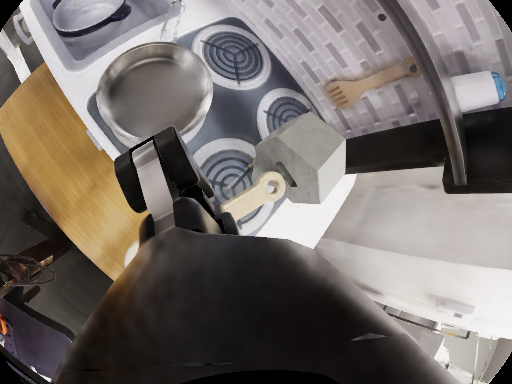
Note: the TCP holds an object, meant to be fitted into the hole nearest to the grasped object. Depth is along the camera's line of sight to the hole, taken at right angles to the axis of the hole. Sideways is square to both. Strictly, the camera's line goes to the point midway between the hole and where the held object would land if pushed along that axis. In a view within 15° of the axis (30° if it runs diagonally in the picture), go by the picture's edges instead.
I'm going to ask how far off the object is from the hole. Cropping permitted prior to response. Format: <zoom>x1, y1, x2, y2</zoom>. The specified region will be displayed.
<zoom>210, 150, 330, 270</zoom>
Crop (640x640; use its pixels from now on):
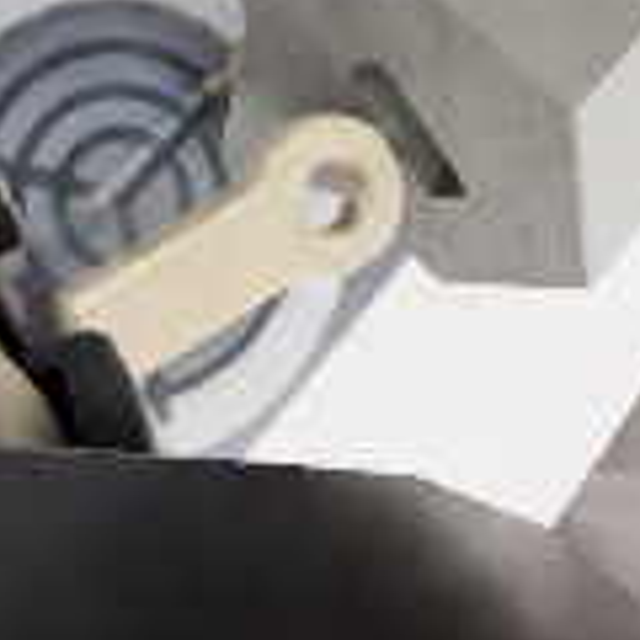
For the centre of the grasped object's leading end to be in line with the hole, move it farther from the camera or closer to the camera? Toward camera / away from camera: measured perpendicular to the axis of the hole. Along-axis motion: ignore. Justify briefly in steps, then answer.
Leading end at (384, 159), hole at (407, 132)
Gap along the axis ≈ 1.5 mm
Pushed straight in, it lands at (390, 153)
Its miss has a component of 27.2 px farther from the camera
Scale that way ≈ 2.84 px/mm
Offset = 27.2 / 2.84 = 9.6 mm
=> closer
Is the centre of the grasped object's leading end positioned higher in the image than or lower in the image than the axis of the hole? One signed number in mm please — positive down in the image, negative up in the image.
+0.5
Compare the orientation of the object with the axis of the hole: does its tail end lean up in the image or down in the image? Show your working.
Leading end at (384, 159)
50 mm back along its center line: (147, 300)
If it were straight, that would be at (187, 352)
The difference has a component of 64.7 px up in the image
At about 6.24 px/mm, that's 64.7 / 6.24 = 10.4 mm
Its tail end leans asin(10.4 / 50) = 12° that way, so its leading end points down in the image
=> up
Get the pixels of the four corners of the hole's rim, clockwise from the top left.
(342, 69), (381, 60), (471, 196), (430, 198)
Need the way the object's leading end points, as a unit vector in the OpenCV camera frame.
[0.81, -0.48, 0.35]
